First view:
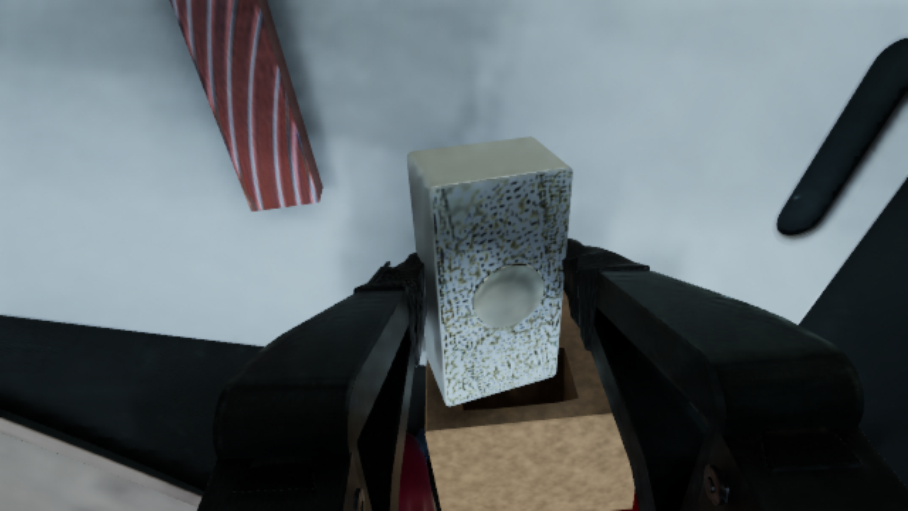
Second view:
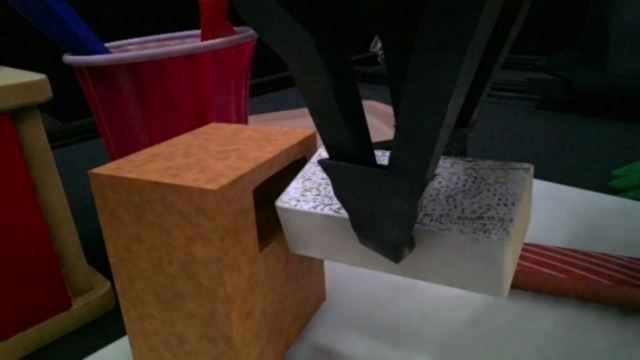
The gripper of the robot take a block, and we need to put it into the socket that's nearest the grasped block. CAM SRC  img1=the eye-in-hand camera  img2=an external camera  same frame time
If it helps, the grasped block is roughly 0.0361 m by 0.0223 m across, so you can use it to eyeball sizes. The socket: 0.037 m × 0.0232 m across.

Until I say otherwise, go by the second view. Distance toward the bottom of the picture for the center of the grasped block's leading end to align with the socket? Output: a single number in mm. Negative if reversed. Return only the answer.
2.2

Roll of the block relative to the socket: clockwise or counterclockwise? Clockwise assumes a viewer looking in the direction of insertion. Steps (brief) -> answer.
Across its leading end, its midline runs from [299, 172] to [312, 219]
Matched to the socket, that would run from [303, 168] to [308, 223]
So it's rolled about 16° counterclockwise
Final answer: Counterclockwise

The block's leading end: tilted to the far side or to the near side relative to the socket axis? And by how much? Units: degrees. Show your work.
If it were straight, the block would be seen about 64° from end-on
It's seen about 60° from end-on
Its rear end leans 64 - 60 = 4° to the near side, so its leading end points to the far side
Final answer: Far side, 4°

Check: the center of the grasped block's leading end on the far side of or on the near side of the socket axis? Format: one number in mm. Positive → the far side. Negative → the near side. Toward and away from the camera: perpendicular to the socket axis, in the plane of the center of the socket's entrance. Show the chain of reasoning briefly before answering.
The second view: leading end at [305, 196], socket at [284, 199]
The first view: leading end at [490, 367], socket at [513, 378]
Let g be the gap along the axis, d the offset away from the second view's camera, and s the offset downward in the second view
s ≈ -2.2 mm
In the second view it looks 7.4 mm out along the axis: 0.88 g + 0.48 d = 7.4
In the first view it looks -7.3 mm across the axis (right is positive): -0.93 d + 0.37 s = -7.3
Solving: g = 4.6 mm, d = 7.0 mm
Final answer: 7.0

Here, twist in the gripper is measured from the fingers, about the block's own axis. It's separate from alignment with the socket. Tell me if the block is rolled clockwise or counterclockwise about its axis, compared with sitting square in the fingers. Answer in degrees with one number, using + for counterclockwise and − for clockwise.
17
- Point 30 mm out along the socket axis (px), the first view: [508, 305]
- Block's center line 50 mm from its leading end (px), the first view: [488, 235]
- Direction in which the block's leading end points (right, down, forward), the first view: [0.05, 0.82, 0.56]
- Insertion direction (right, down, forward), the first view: [0.11, 0.83, 0.55]
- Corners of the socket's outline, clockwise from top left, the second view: [252, 188], [306, 152], [310, 209], [259, 254]
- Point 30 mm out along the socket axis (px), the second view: [365, 211]
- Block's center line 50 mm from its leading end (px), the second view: [444, 217]
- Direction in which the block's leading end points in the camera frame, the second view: [-0.87, -0.11, 0.47]
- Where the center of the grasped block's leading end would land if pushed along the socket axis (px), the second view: [294, 195]
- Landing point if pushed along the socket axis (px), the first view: [491, 378]

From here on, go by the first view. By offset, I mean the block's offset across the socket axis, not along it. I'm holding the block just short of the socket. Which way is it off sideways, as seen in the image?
Left.

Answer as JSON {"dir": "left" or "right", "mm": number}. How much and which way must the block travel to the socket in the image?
{"dir": "right", "mm": 7.2}
